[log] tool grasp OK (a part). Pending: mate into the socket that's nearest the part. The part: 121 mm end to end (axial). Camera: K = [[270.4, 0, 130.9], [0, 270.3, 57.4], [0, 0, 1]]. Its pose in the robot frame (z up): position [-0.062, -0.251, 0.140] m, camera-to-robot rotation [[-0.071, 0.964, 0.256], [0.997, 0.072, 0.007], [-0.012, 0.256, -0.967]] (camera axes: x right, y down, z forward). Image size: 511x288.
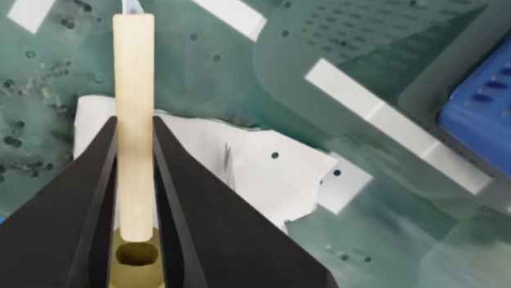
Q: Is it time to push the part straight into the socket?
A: Yes. It's lined up and straight, so slide it straight in.

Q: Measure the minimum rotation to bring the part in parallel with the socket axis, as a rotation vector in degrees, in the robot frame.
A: [0, 0, 0]

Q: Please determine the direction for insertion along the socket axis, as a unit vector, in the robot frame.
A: [1.00, 0.09, 0.00]

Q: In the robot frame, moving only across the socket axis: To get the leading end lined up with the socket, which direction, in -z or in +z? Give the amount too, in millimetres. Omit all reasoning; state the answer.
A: -z, 1.5 mm
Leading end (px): [136, 237]
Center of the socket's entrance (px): [136, 253]
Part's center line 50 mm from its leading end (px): [135, 141]
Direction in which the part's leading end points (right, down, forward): [0.02, 0.97, 0.25]
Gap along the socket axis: 11.8 mm
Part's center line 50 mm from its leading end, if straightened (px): [134, 142]
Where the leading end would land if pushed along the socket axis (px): [136, 256]
